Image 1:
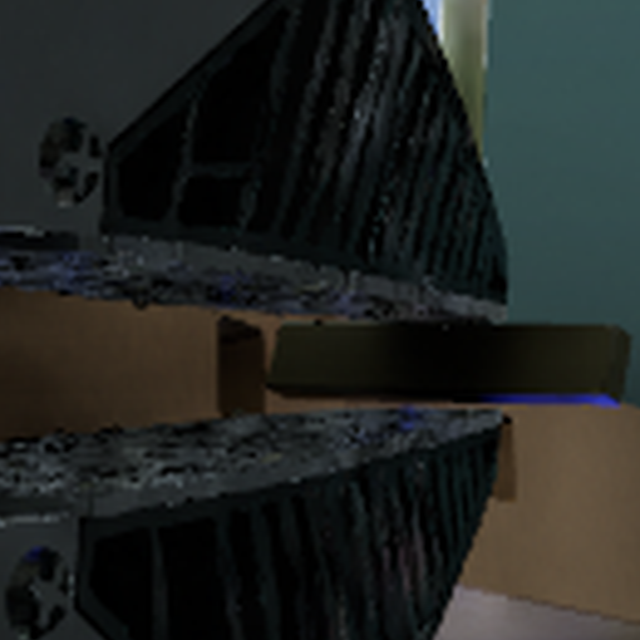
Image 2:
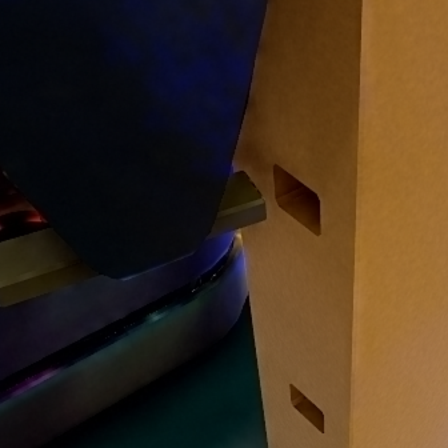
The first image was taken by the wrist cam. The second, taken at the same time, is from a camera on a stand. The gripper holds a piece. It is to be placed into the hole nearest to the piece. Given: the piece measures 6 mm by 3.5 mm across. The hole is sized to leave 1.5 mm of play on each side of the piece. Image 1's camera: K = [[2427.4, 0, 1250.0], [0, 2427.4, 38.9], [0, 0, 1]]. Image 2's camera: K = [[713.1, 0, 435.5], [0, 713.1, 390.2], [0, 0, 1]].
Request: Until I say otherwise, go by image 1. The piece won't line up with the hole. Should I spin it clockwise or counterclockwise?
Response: Spin it 5° counterclockwise.
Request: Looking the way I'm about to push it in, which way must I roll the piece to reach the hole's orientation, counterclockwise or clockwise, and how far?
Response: Counterclockwise, 5°.
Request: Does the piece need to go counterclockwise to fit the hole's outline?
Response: Yes
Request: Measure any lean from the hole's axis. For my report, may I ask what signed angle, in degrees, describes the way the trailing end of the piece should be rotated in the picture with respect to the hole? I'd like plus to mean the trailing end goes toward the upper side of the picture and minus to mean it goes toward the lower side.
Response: +11°
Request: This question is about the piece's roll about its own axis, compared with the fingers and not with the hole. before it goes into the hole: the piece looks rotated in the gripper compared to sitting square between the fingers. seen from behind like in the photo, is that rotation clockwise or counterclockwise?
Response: clockwise
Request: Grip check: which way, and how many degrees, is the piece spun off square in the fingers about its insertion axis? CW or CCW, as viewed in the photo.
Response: CW 17°
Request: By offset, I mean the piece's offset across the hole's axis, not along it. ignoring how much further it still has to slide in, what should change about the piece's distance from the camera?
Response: make it farther
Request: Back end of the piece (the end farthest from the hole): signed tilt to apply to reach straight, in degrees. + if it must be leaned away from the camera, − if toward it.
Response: 2°
